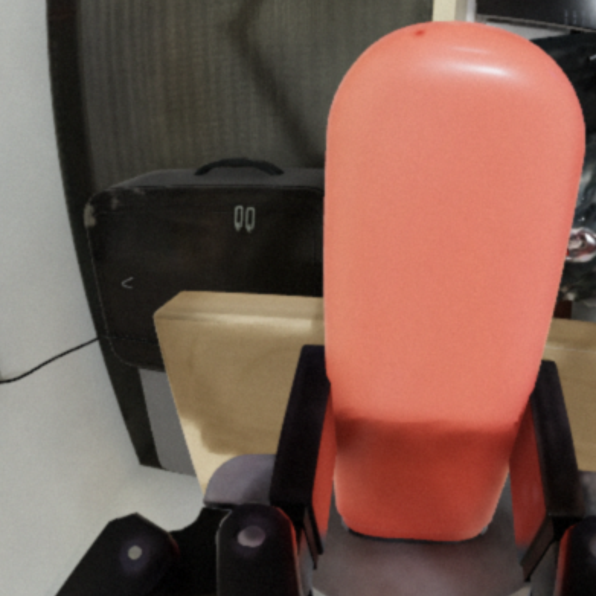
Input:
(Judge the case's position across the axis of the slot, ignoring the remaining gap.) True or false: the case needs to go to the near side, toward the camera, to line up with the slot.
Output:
False
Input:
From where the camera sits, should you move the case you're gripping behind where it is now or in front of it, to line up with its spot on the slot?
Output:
Behind
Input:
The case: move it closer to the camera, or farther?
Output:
Farther
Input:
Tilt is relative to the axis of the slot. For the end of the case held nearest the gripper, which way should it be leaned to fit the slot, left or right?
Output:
left
